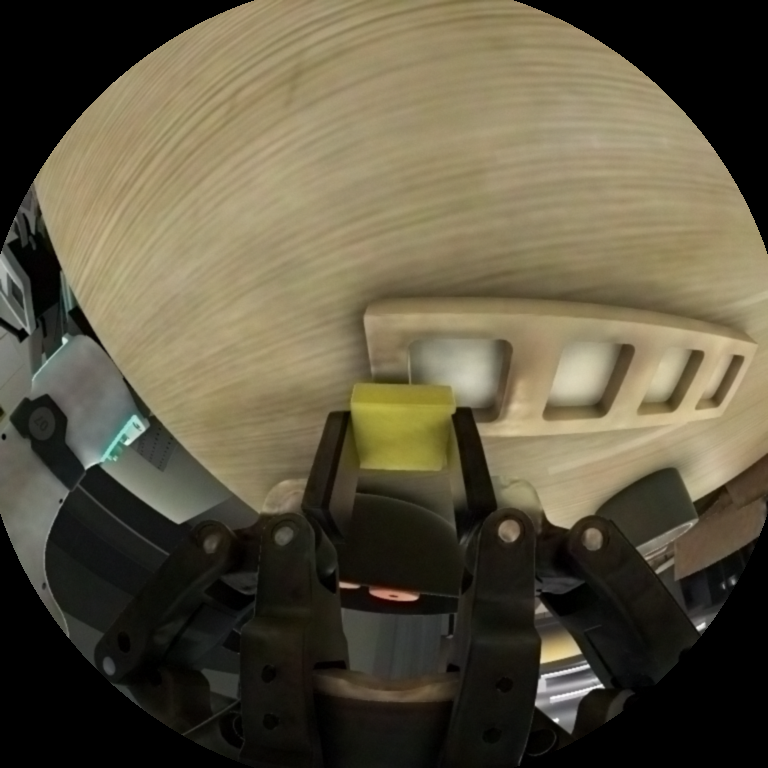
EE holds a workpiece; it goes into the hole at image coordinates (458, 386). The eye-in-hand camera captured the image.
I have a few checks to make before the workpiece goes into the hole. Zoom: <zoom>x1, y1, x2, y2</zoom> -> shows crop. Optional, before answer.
<zoom>220, 210, 600, 590</zoom>
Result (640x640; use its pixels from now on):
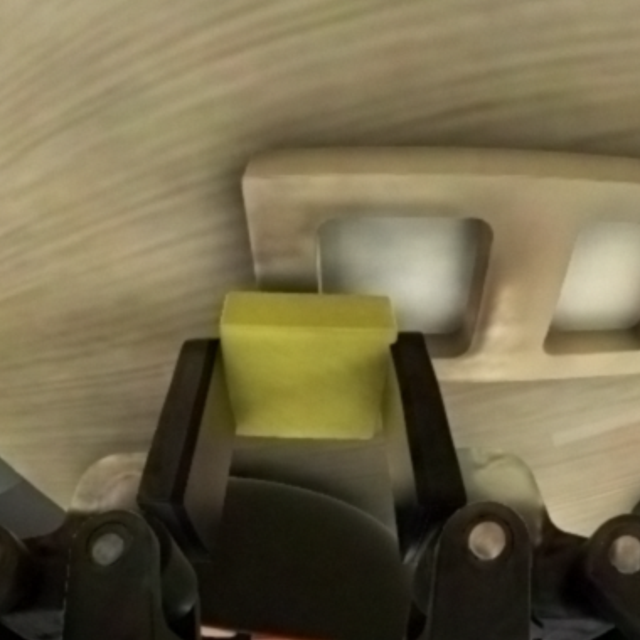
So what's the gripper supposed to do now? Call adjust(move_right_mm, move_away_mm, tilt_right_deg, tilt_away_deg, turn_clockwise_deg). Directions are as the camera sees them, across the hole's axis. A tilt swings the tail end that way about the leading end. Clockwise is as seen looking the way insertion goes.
adjust(19.5, -8.7, -4, 1, -5)
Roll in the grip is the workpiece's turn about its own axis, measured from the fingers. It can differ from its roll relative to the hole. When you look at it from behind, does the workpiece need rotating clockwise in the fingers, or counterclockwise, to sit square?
counterclockwise
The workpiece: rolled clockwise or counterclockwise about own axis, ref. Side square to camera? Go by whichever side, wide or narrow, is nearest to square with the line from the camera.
Clockwise
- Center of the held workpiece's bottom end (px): [306, 352]
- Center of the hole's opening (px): [401, 297]
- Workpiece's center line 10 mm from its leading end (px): [305, 388]
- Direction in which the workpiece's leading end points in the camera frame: [0.05, -0.60, 0.80]
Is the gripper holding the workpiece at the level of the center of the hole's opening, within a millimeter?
No
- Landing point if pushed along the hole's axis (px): [308, 330]
